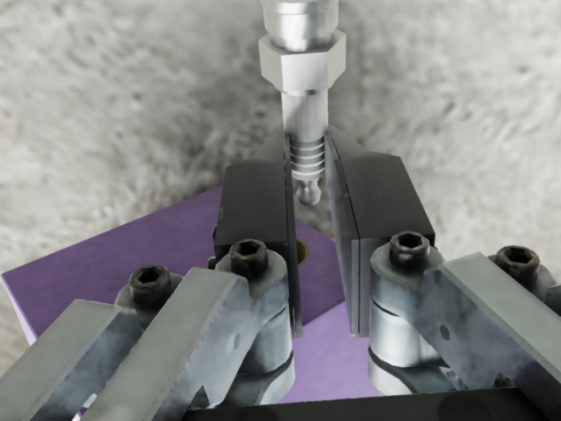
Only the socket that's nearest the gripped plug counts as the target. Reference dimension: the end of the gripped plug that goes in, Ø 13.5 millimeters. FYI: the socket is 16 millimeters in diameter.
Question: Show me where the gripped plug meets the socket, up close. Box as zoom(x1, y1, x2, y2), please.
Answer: zoom(160, 0, 510, 350)
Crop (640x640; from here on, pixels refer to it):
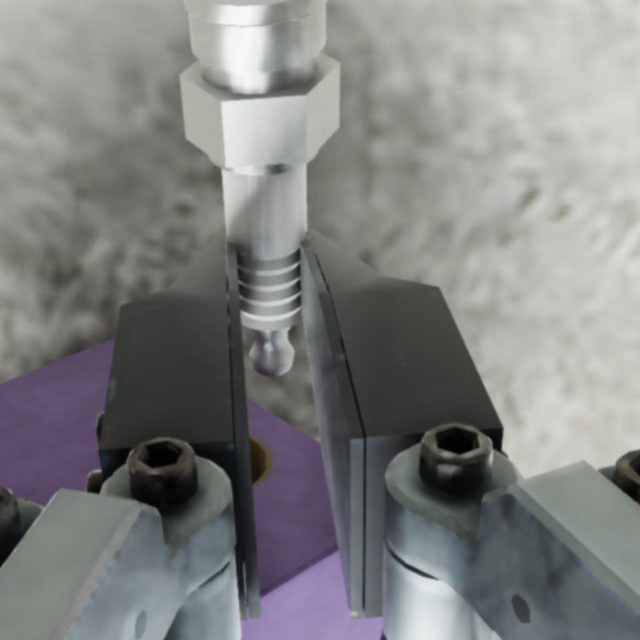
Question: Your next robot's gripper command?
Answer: Tilt the gripped plug's rear end 9° away from the camera, pivoting on its leading end. Shift the gripped plug 9 mm left and 2 mm toward the camera. Then guide it straight in.
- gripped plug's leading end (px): (272, 364)
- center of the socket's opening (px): (214, 462)
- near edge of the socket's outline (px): (214, 495)
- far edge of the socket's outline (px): (213, 432)
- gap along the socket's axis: 15 mm
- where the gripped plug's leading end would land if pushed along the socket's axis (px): (275, 451)
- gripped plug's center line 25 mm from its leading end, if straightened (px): (267, 199)
